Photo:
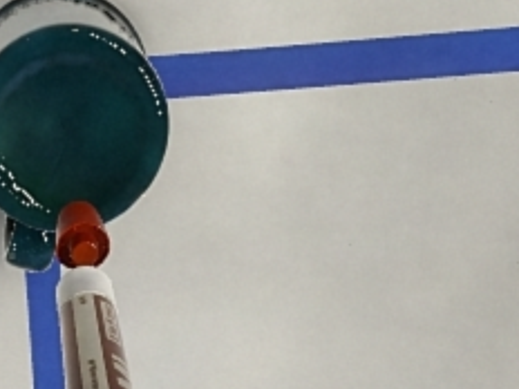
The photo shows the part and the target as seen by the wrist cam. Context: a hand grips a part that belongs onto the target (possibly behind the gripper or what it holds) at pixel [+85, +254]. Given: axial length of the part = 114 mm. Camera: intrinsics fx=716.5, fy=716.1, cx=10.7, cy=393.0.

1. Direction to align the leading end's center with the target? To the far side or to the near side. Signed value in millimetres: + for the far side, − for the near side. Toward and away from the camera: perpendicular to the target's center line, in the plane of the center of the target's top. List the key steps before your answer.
Leading end at [84, 290], target at [85, 254]
Gap along the axis ≈ 16.4 mm
Pushed straight on, it lands at [79, 267]
Its miss has a component of 10.8 px to the far side
Scale that way ≈ 2.68 px/mm
Offset = 10.8 / 2.68 = 4.0 mm
Answer: -4.0
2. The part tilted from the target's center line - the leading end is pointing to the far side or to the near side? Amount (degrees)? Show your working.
Leading end at [84, 290]
50 mm back along its center line: [98, 383]
If it were straight, that would be at [101, 382]
The difference has a component of 0.1 px to the near side
At about 3.03 px/mm, that's 0.1 / 3.03 = 0.0 mm
Its rear end leans asin(0.0 / 50) = 0° that way
Answer: 0 degrees
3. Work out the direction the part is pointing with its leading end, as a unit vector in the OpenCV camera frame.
[0.01, -0.60, 0.80]
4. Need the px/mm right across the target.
3.0
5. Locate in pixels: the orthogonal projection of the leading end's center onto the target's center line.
[89, 278]
